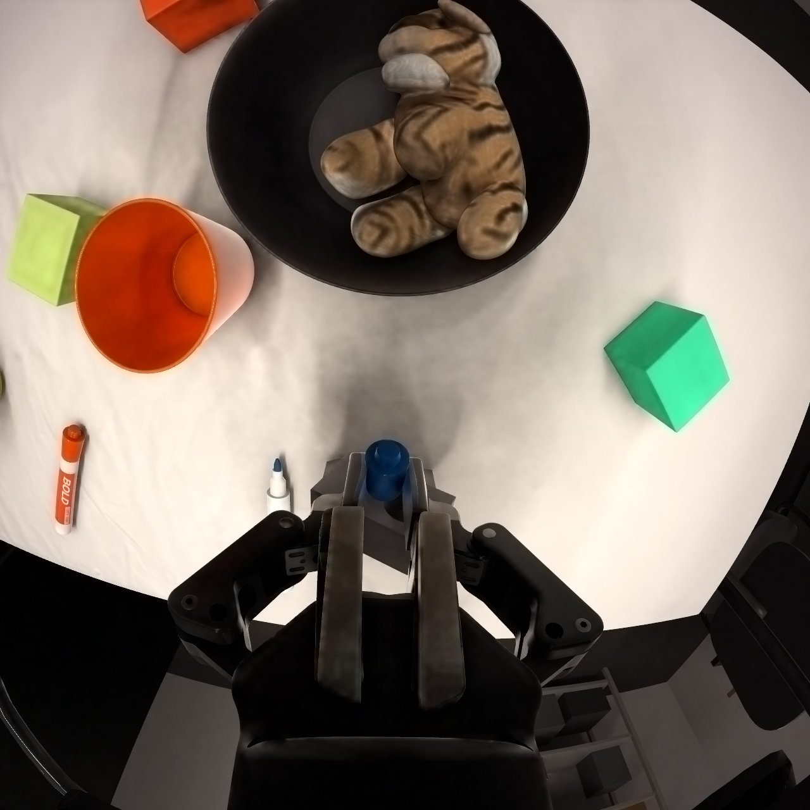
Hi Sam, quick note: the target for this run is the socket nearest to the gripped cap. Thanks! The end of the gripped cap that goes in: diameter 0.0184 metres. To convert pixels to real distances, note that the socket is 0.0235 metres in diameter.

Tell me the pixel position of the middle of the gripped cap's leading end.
(384, 486)
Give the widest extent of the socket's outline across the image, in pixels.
49 px
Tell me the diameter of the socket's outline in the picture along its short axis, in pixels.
36 px
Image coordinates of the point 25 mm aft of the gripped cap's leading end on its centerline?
(387, 455)
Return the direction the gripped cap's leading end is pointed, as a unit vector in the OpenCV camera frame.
[-0.10, 0.68, 0.73]
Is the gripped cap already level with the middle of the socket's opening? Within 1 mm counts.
No
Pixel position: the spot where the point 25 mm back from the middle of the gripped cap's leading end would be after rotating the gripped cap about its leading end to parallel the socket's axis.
(389, 445)
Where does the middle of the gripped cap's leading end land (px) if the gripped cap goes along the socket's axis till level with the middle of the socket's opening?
(382, 498)
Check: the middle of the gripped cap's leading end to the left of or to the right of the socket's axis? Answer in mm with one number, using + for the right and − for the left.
-12.5
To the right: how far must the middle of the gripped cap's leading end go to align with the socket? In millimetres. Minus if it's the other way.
12.5
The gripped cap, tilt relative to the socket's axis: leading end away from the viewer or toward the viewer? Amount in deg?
Away, 13.6 degrees
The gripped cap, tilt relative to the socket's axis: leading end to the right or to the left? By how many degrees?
Right, 0.1 degrees
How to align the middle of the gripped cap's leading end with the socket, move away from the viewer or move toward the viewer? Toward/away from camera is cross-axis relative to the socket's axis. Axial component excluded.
Toward
